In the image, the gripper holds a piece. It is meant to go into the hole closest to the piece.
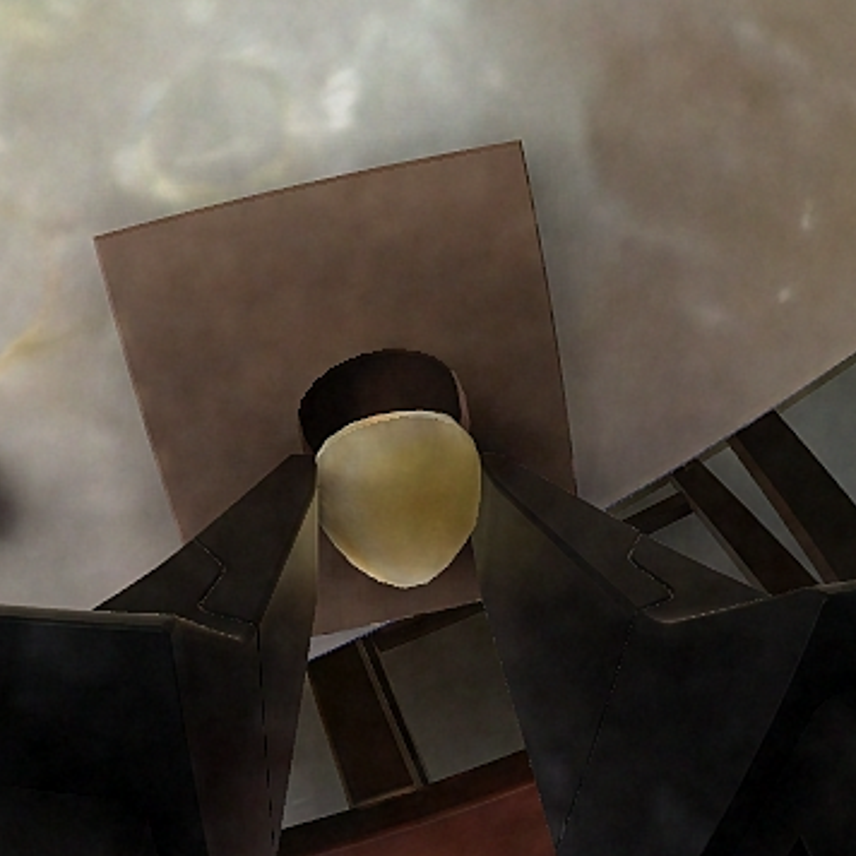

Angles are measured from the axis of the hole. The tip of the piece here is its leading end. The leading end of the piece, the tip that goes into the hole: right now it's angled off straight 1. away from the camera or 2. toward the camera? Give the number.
2

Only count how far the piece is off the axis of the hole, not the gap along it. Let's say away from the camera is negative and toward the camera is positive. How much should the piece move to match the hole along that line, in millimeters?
+4.6 mm

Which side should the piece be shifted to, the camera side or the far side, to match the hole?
The camera side, 4.6 mm.

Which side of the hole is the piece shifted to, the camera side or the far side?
The far side, 4.6 mm.

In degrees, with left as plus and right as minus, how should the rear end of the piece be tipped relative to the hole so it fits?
-3°

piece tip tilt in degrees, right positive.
3
